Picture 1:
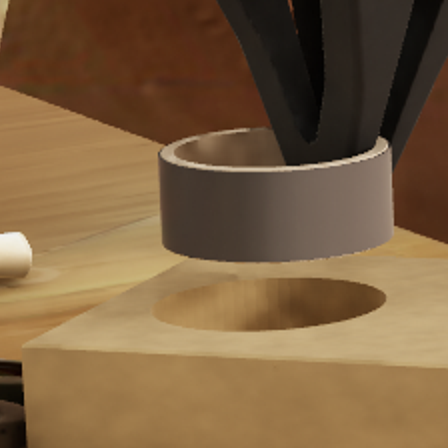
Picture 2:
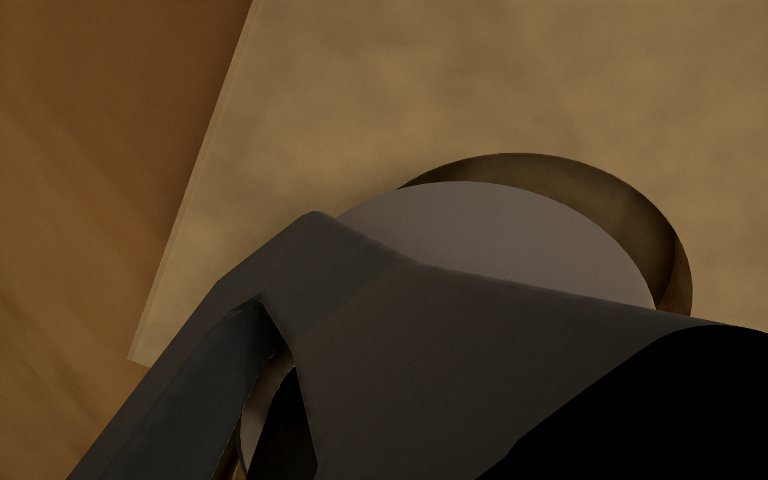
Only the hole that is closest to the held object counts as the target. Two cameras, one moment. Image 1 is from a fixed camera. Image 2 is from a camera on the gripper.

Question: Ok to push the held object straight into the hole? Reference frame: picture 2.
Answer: Not yet. Shift the held object 6 mm right and 3 mm farther from the camera. Then guide it straight in.
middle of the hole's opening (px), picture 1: (268, 304)
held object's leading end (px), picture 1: (277, 239)
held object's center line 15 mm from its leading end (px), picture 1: (274, 162)
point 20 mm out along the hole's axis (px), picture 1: (262, 201)
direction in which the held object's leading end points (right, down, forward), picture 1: [0.04, 0.98, 0.21]
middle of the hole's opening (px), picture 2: (509, 310)
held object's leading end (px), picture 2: (460, 348)
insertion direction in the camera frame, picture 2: [0.09, -0.54, 0.84]
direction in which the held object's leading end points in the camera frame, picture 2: [0.10, -0.52, 0.85]
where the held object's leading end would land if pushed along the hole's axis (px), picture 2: (462, 292)
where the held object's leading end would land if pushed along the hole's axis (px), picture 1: (281, 296)
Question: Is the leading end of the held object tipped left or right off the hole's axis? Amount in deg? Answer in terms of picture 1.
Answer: left, 1°
